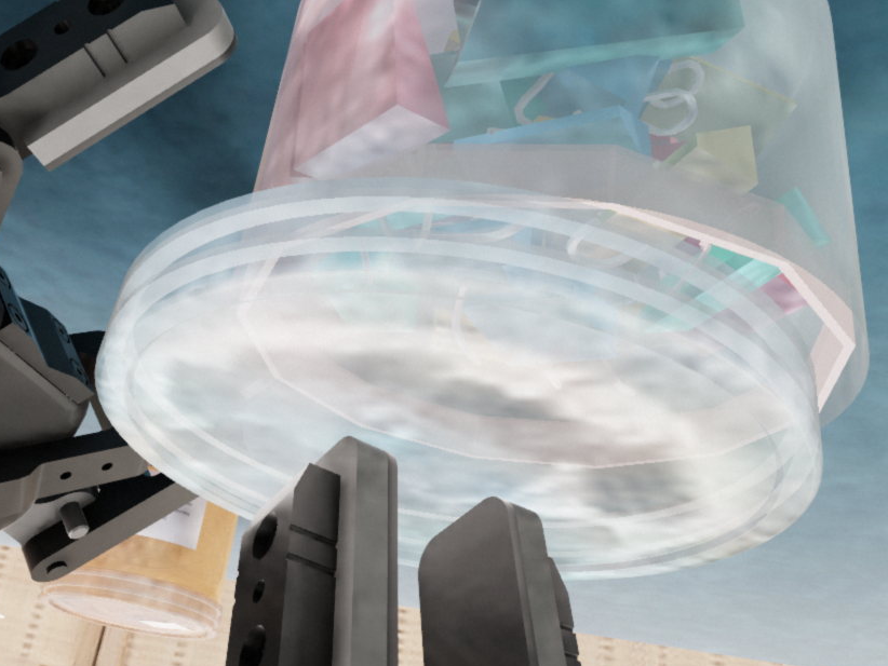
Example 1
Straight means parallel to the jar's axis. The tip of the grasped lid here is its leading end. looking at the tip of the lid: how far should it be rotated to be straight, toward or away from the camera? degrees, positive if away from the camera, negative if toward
-3°
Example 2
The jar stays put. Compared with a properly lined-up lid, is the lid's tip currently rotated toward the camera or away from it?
The tip is rotated 3° away from the camera.
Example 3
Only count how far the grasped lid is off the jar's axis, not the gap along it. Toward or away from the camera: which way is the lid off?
Toward the camera
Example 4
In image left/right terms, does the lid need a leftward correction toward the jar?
No
